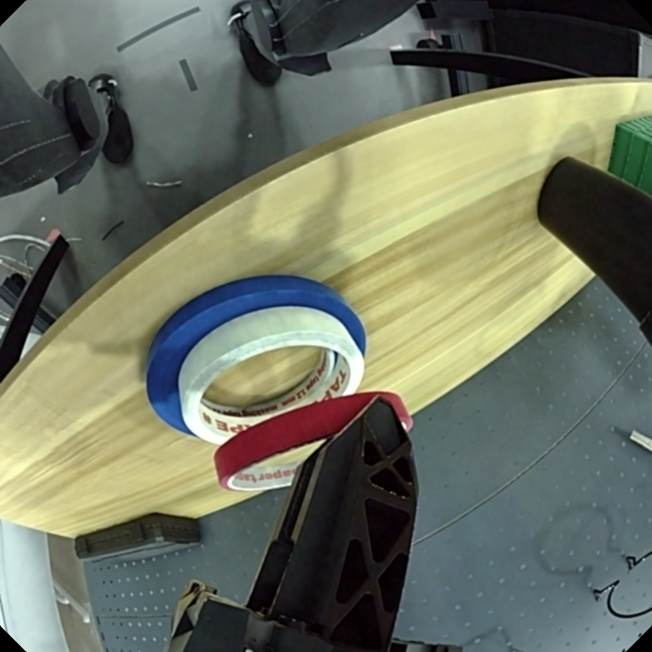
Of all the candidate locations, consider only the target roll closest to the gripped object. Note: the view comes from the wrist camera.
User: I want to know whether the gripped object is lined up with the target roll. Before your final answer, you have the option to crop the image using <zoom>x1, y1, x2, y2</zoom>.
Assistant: <zoom>110, 210, 510, 610</zoom>
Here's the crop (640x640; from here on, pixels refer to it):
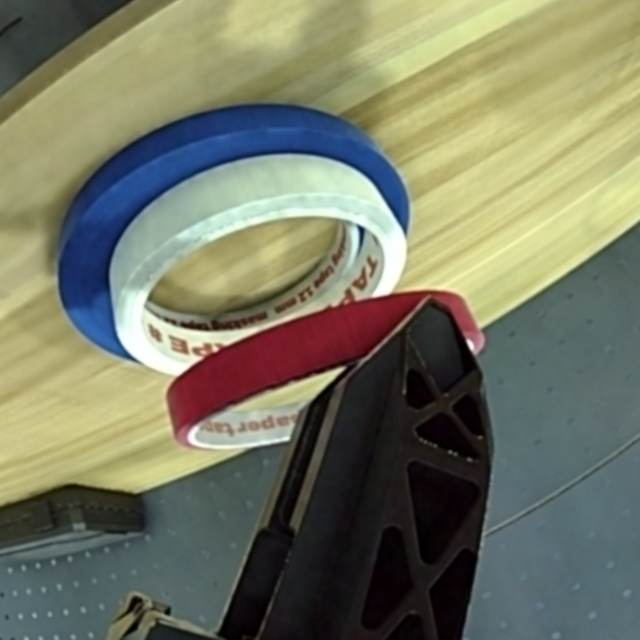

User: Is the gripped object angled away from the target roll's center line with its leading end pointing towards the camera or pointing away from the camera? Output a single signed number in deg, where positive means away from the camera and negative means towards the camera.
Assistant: -7

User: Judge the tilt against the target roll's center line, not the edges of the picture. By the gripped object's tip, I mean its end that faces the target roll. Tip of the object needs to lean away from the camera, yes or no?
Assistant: Yes

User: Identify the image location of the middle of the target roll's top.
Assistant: (272, 307)

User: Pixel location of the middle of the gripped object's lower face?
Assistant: (321, 366)

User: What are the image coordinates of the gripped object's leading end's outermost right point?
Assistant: (463, 315)

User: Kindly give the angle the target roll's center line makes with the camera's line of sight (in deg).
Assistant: 60

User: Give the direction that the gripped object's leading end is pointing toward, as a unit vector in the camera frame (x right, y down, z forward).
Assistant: [-0.33, -0.76, 0.56]

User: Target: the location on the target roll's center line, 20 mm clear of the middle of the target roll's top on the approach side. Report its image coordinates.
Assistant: (295, 365)

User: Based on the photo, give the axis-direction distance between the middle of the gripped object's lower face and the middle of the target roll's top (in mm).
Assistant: 23

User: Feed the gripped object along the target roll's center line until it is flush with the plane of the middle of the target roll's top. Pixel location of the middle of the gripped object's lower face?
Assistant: (292, 300)
